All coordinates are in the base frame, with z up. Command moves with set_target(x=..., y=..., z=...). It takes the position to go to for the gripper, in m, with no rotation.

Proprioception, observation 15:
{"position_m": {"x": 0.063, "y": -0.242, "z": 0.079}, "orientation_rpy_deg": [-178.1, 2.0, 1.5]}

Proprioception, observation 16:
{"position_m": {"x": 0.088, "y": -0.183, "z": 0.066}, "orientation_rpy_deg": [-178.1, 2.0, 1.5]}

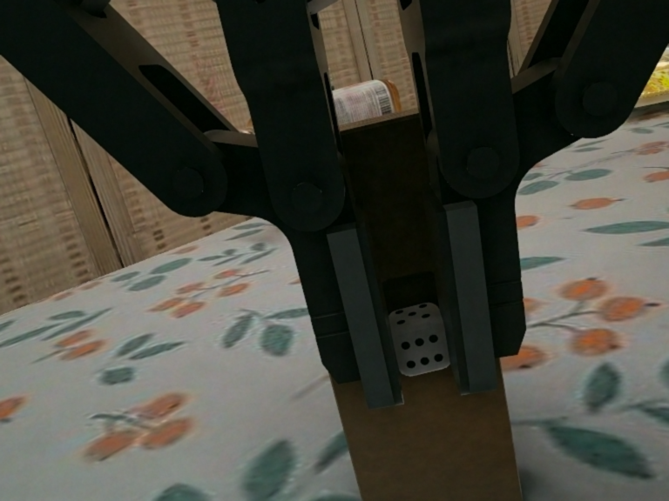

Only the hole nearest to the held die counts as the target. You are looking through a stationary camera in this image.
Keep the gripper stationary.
set_target(x=0.088, y=-0.183, z=0.066)

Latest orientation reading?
[-178.1, 2.0, 1.5]

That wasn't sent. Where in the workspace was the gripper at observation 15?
{"x": 0.063, "y": -0.242, "z": 0.079}
